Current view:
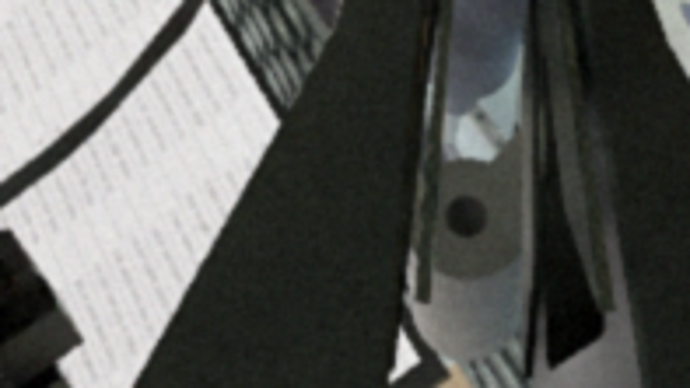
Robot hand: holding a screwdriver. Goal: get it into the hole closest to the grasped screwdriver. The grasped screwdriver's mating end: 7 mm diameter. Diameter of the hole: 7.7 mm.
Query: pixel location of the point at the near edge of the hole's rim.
[466, 237]
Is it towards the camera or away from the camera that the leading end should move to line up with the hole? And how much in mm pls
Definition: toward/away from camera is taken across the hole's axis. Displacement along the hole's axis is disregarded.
1.8 mm away
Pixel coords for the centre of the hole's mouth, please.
[466, 216]
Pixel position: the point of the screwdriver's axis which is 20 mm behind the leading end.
[456, 97]
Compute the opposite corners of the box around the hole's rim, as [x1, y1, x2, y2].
[445, 196, 487, 237]
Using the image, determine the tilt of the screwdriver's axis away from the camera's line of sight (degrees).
19
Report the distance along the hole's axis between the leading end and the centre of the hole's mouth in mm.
34.0 mm
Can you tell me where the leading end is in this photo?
[447, 142]
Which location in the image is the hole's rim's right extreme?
[487, 216]
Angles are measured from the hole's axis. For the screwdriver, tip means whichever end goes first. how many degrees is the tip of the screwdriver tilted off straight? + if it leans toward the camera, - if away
-7°
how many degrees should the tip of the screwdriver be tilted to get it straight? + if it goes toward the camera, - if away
+7°
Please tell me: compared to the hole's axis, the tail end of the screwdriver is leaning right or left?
right
